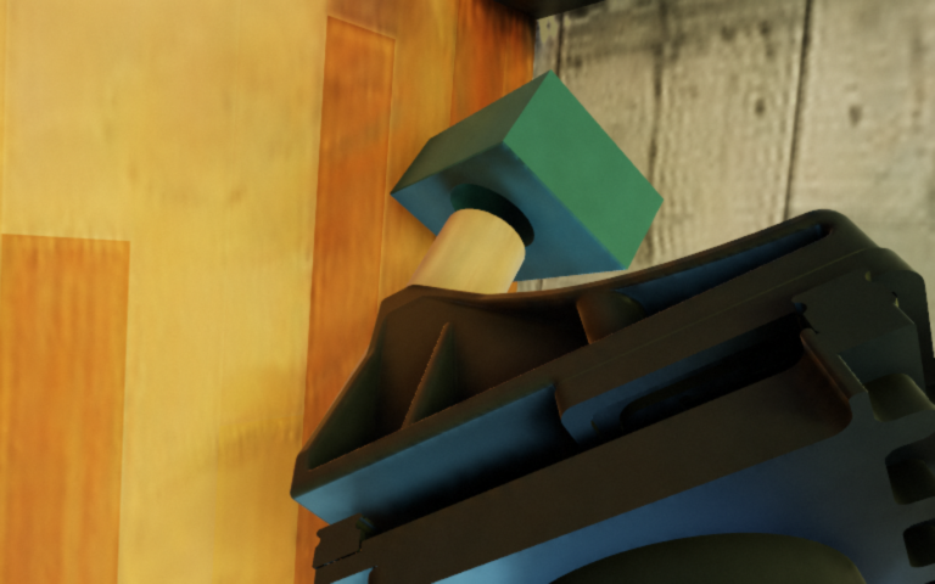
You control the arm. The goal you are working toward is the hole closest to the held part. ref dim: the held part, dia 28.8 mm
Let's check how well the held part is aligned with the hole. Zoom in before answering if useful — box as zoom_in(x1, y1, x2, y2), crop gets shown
zoom_in(400, 120, 600, 320)
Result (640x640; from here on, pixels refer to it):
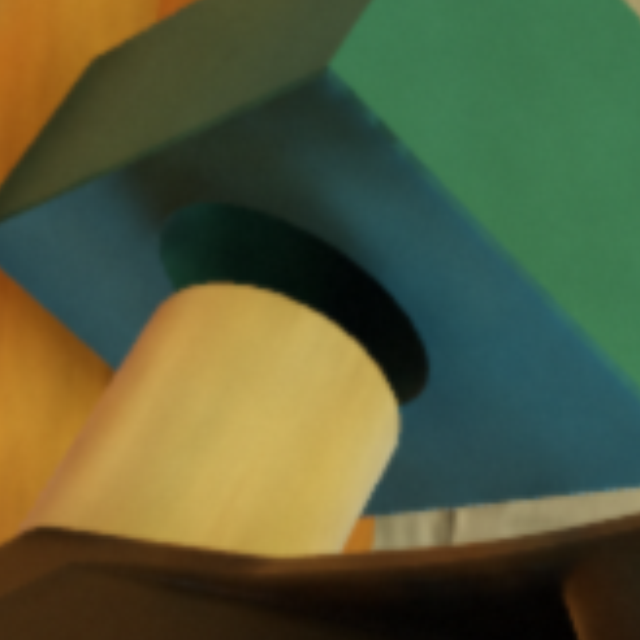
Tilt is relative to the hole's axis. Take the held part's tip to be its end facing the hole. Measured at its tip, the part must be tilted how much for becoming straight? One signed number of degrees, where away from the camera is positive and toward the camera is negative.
-10°
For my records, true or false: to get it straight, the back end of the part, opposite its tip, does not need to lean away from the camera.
False
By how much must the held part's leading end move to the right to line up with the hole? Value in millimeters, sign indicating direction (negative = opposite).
-3
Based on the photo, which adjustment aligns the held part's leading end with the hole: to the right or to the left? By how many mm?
left, 3 mm
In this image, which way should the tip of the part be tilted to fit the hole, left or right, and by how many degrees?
Right, 2 degrees
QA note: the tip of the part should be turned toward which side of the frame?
Right
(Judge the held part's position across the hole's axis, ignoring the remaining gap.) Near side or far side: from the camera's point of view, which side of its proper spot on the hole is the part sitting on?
Near side
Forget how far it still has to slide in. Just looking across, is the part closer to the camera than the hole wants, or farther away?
closer
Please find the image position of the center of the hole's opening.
[291, 310]
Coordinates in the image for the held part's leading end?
[274, 380]
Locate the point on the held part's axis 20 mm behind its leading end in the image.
[193, 523]
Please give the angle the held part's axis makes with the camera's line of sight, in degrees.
55°
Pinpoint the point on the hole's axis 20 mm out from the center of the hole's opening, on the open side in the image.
[199, 454]
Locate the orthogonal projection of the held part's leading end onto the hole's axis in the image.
[246, 380]
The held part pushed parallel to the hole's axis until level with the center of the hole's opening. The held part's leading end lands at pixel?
[319, 309]
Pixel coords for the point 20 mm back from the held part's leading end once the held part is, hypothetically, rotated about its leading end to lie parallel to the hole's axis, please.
[178, 531]
